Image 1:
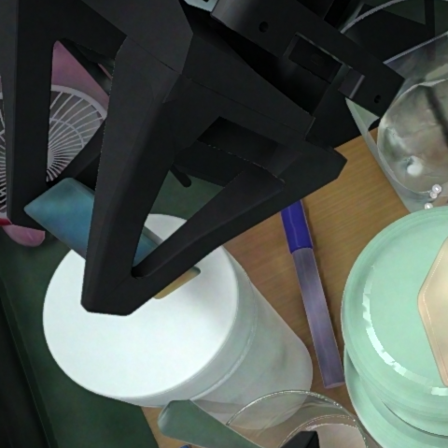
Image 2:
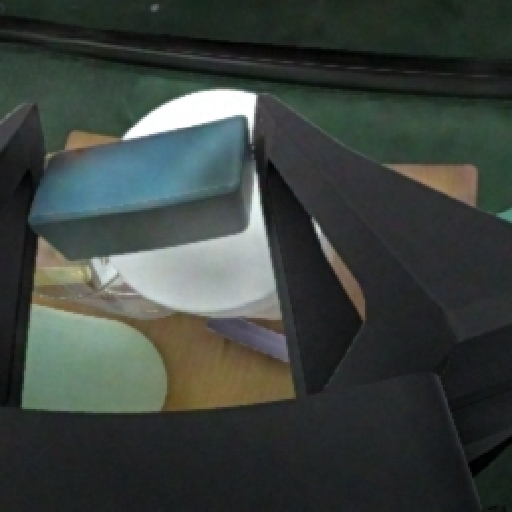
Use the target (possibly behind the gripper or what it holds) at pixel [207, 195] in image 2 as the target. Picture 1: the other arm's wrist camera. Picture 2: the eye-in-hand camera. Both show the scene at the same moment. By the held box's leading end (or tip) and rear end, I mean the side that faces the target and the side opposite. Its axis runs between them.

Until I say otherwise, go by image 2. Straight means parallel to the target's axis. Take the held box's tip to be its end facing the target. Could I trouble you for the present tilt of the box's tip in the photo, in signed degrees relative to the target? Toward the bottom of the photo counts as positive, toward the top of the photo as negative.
+7°
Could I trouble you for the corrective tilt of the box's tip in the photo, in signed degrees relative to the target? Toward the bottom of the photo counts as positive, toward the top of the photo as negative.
-7°
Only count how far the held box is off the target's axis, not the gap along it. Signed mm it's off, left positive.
3.3 mm
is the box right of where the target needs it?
no
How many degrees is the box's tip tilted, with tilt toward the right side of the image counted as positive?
-6°
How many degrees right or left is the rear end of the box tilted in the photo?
6° right.
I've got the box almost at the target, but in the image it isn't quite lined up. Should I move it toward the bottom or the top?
top
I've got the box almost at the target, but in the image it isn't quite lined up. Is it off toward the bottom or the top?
bottom
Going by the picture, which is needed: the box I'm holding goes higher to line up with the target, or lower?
higher
